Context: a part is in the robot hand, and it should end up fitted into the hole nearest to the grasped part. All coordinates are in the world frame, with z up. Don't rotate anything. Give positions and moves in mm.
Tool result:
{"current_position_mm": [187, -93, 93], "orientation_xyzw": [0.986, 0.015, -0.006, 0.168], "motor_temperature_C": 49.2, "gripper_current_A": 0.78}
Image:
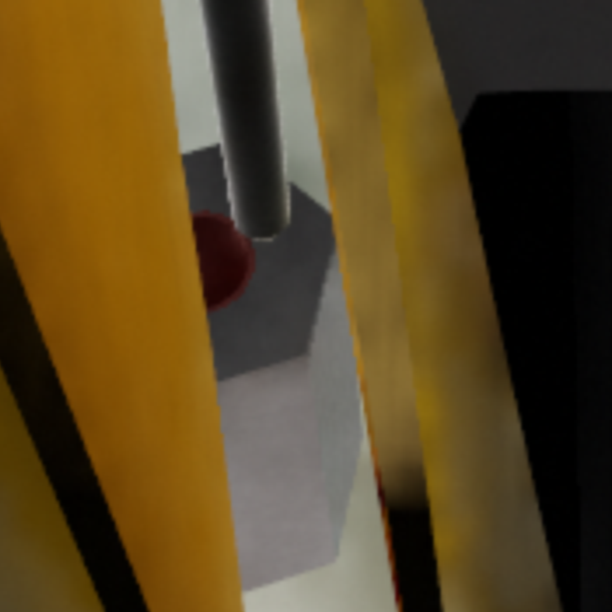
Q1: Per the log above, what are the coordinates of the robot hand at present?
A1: [187, -93, 93]
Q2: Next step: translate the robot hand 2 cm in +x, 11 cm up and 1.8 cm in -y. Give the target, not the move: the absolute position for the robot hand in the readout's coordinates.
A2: [207, -111, 203]
